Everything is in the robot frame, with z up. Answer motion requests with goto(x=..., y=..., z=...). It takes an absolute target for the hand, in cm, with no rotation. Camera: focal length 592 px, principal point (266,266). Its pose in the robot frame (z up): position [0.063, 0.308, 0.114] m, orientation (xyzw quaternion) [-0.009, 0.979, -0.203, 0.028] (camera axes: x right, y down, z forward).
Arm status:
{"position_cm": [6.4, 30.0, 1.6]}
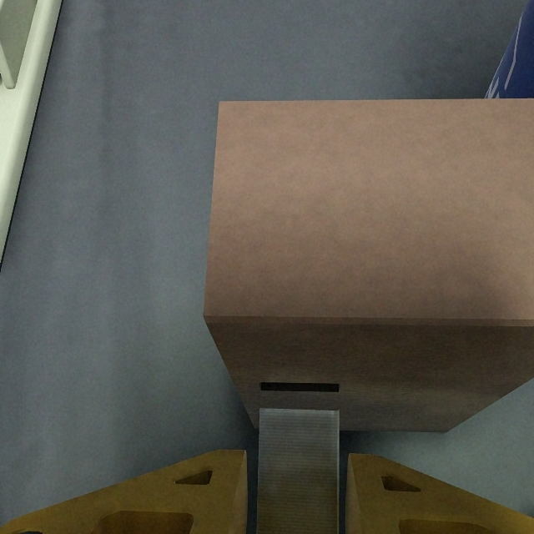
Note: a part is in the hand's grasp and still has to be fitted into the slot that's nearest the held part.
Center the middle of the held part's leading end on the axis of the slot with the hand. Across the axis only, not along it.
goto(x=6.4, y=30.0, z=1.6)
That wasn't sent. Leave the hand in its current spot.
goto(x=6.4, y=30.0, z=1.6)
